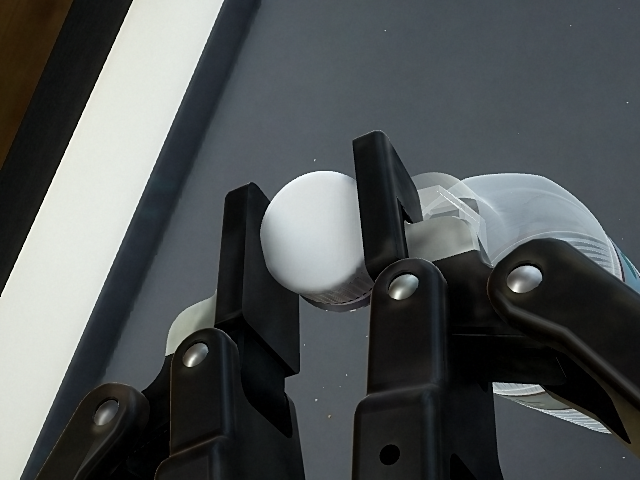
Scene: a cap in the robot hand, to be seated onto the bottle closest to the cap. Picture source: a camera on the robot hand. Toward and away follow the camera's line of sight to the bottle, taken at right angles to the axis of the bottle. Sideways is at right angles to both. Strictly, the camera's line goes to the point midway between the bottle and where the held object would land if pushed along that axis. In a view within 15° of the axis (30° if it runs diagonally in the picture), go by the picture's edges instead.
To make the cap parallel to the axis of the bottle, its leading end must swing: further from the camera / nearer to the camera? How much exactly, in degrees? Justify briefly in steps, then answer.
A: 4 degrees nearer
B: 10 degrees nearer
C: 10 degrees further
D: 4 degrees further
If it were straight, the cap would be seen about 36° from end-on
It's seen about 26° from end-on
Its tail end leans 36 - 26 = 10° nearer to the camera, so its leading end points further from the camera
Answer: B
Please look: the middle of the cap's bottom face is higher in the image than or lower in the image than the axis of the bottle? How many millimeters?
lower, 13.4 mm
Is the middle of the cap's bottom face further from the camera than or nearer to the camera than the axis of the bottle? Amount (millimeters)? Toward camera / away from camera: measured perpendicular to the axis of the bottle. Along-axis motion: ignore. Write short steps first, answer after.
Leading end at (344, 249), bottle at (424, 228)
Gap along the axis ≈ 17.8 mm
Pushed straight on, it lands at (384, 271)
Its miss has a component of 11.8 px further from the camera
Scale that way ≈ 3.65 px/mm
Offset = 11.8 / 3.65 = 3.2 mm
Answer: further, 3.2 mm
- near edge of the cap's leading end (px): (394, 282)
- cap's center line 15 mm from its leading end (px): (317, 232)
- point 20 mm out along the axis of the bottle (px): (383, 199)
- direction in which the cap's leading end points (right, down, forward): [0.39, 0.25, 0.89]
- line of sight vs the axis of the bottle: 32 degrees
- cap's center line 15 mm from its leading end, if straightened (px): (306, 228)
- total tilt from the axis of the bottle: 11 degrees
